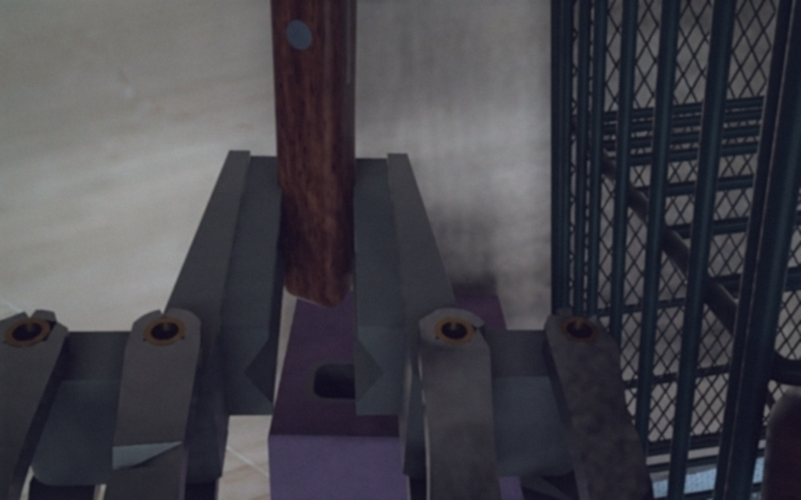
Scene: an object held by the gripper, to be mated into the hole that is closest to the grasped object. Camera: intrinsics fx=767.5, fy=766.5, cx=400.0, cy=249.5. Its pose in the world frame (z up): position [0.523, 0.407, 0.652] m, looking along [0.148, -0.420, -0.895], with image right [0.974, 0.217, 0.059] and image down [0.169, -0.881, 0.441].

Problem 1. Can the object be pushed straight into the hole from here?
No. Tilt the object's rear end 10° away from the camera, pivoting on its leading end. Twist it 25° counterclockwise, as seen from its rear end. Move the object 7.9 mm right. Then guide it straight in.
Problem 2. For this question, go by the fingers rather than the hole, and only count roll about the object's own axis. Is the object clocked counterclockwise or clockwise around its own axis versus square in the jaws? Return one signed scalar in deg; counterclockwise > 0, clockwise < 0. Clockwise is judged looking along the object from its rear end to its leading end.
-29
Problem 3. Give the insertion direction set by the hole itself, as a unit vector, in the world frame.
[0.18, -0.98, 0.00]
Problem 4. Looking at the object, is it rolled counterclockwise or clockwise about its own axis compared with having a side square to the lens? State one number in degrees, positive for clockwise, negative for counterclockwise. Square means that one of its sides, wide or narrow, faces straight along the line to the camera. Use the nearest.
30
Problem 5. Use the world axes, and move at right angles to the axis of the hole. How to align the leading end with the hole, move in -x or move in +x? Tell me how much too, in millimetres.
7.7 mm +x
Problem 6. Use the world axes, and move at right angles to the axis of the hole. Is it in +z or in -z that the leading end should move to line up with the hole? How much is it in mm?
0.5 mm -z
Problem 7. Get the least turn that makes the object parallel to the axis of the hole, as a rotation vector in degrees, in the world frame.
[-9, -2, 0]
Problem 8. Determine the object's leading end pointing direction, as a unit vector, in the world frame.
[0.17, -0.97, -0.17]
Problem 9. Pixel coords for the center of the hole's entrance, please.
[351, 381]
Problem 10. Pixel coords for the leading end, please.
[318, 294]
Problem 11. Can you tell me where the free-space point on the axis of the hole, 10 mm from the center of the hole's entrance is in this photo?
[351, 346]
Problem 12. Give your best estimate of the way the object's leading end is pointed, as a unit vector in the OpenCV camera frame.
[-0.05, 0.81, 0.58]
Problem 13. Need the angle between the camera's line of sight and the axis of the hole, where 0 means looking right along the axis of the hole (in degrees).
54
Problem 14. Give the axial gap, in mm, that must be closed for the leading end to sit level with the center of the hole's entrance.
24.5 mm
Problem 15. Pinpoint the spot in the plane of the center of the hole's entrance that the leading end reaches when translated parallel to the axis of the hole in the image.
[318, 382]
